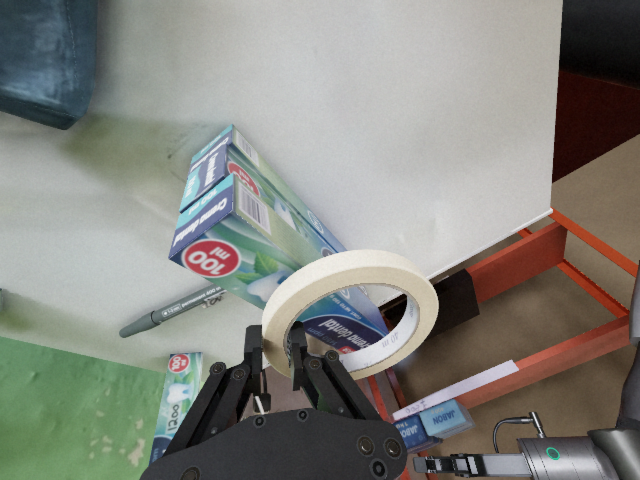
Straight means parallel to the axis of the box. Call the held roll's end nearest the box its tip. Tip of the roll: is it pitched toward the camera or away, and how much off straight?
Away, 8°
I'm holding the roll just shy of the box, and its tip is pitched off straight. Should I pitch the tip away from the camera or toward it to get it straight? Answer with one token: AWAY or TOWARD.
TOWARD
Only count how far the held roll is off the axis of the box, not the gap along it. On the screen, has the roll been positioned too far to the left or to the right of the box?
It has been positioned too far to the right.
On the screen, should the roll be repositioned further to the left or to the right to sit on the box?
It should be repositioned further to the left.
